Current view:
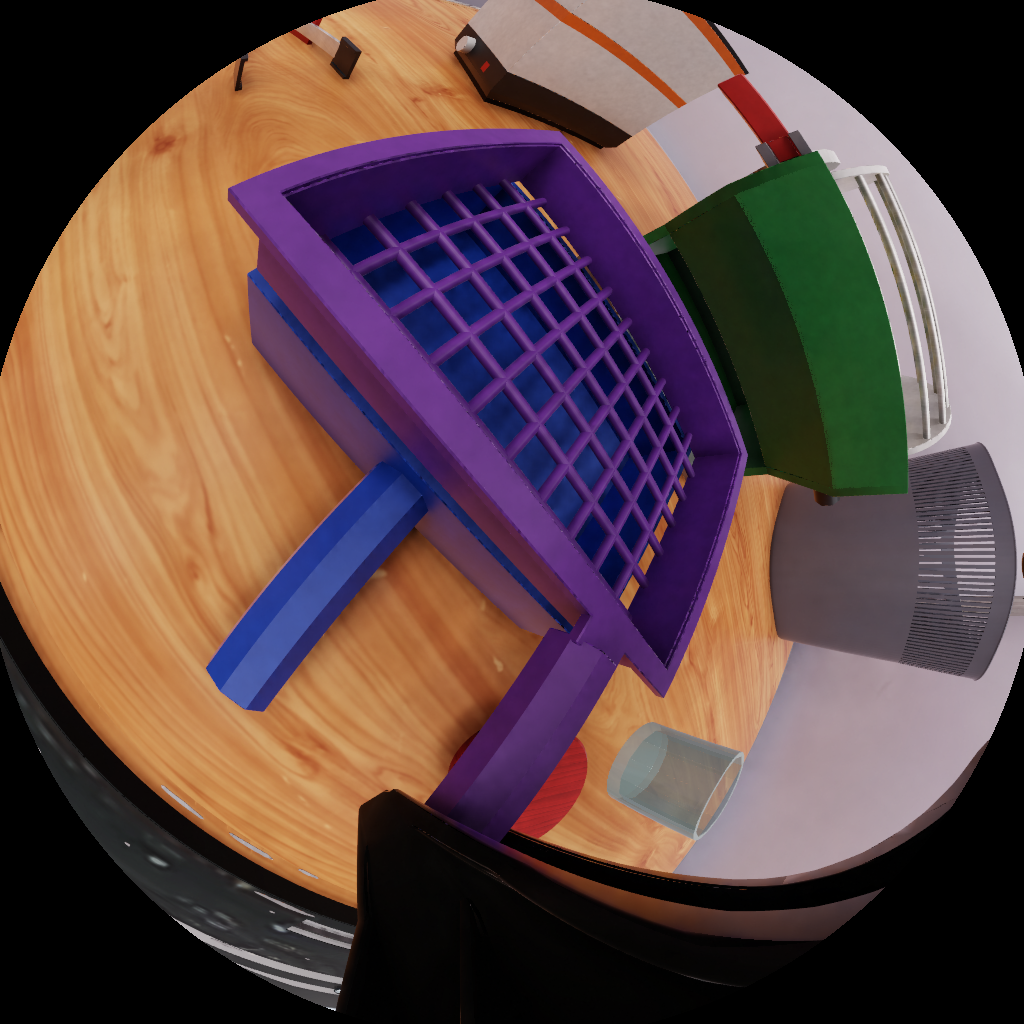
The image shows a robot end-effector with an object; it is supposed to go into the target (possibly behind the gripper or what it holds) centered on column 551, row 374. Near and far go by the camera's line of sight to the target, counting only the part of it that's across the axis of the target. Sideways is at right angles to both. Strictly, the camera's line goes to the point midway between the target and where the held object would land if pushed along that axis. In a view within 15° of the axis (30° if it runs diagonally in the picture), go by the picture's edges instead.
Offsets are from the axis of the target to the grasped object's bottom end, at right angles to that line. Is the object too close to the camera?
Yes.
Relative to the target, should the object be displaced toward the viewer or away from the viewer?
Away from the viewer
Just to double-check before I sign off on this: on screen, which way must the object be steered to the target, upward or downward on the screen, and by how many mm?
Upward, 4.4 mm
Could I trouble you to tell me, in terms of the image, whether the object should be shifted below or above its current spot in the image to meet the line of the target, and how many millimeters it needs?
Above, 4.4 mm
